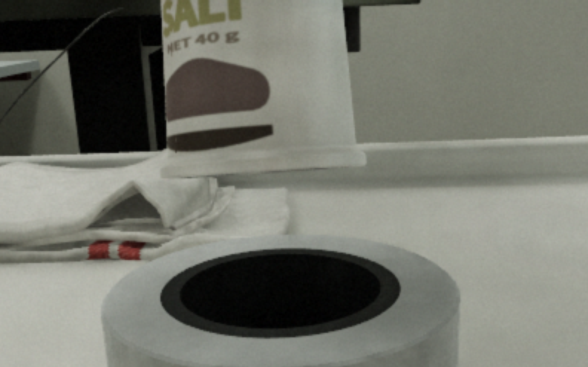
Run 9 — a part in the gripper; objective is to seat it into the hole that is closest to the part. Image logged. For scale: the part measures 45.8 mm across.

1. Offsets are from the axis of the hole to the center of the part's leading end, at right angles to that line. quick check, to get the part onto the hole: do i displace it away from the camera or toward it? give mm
away from the camera, 2.2 mm

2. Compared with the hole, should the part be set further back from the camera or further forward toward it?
Further back

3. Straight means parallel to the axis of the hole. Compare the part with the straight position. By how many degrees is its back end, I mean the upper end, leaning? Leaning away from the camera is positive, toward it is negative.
+13°

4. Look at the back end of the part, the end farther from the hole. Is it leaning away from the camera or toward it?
Away

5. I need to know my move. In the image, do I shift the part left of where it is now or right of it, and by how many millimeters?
Right of it, 2.6 mm

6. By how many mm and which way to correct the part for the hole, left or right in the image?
2.6 mm right
